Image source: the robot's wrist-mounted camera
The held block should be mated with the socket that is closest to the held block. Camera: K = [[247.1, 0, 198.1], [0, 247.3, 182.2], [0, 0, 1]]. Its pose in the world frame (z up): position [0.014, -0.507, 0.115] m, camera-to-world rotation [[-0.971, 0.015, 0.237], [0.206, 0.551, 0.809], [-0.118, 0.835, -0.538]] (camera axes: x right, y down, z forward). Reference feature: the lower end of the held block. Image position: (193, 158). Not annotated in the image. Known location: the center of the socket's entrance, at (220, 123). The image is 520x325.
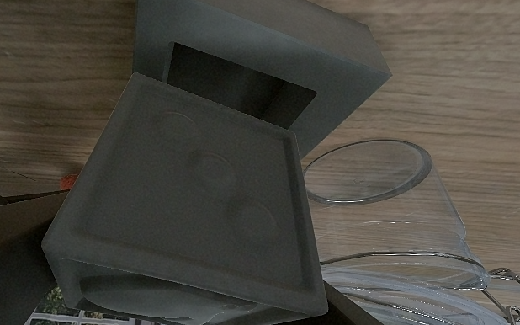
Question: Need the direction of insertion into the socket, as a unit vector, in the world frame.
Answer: [0.00, 0.00, -1.00]

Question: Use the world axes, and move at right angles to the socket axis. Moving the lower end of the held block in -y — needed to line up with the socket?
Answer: no

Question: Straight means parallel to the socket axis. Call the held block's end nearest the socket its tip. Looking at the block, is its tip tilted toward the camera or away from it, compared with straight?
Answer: away

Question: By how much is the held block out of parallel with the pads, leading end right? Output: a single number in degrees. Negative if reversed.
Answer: -1

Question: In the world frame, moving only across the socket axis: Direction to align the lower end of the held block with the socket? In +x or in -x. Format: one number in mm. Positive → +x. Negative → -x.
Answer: -9

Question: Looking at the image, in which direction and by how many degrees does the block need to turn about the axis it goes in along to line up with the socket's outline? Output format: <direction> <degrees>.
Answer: counterclockwise 3

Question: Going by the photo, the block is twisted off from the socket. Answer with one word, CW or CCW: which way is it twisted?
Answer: CW

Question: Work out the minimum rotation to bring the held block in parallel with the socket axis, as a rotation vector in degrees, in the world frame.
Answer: [-5, 1, 0]

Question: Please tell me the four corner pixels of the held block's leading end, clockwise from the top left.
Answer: (133, 68), (296, 131), (227, 209), (118, 177)

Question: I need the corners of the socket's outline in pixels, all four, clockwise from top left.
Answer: (169, 39), (318, 92), (250, 173), (150, 146)

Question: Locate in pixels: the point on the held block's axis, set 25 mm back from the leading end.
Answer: (183, 212)

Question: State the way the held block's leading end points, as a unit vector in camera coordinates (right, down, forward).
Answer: [0.11, -0.78, 0.61]

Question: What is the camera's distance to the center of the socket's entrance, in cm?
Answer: 11.2 cm

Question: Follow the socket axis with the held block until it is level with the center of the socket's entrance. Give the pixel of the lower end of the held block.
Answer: (199, 121)
